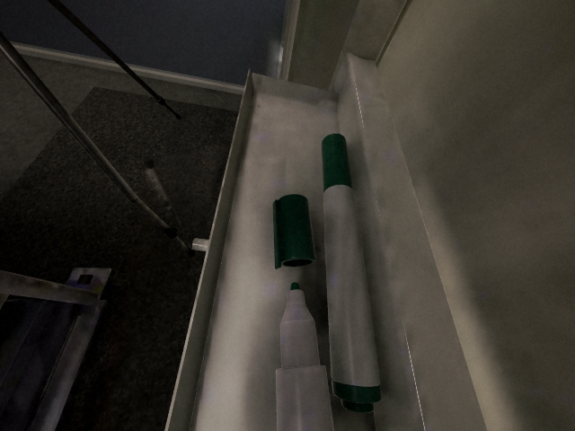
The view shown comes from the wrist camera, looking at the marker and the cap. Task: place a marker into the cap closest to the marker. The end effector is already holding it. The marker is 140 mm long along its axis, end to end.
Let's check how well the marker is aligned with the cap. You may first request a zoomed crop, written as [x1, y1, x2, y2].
[220, 250, 350, 380]
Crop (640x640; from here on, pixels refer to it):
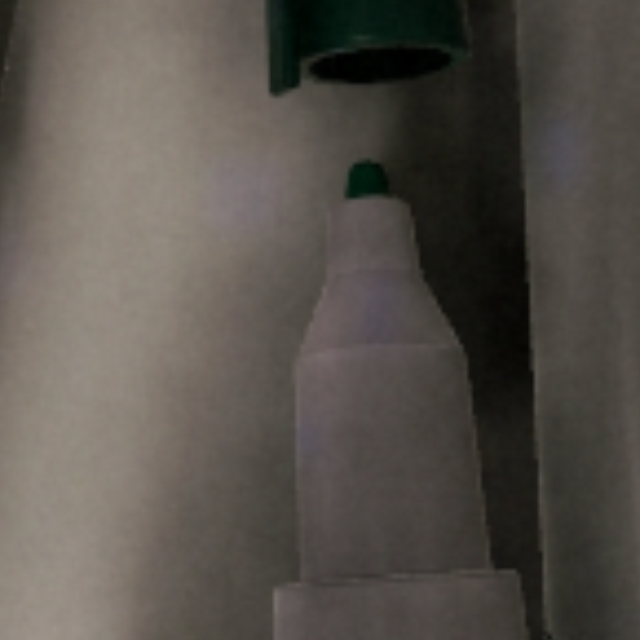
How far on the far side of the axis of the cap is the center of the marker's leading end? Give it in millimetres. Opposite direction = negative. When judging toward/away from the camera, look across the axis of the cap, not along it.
-2
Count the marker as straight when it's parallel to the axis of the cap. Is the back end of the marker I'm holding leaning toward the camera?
Yes.
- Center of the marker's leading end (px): (365, 162)
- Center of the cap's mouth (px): (380, 65)
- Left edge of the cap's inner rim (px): (308, 70)
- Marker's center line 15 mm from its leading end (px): (378, 346)
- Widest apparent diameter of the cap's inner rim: 144 px
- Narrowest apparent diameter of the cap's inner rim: 34 px
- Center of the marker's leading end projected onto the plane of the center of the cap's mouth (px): (357, 61)
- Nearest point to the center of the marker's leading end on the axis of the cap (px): (389, 164)
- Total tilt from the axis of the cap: 11°
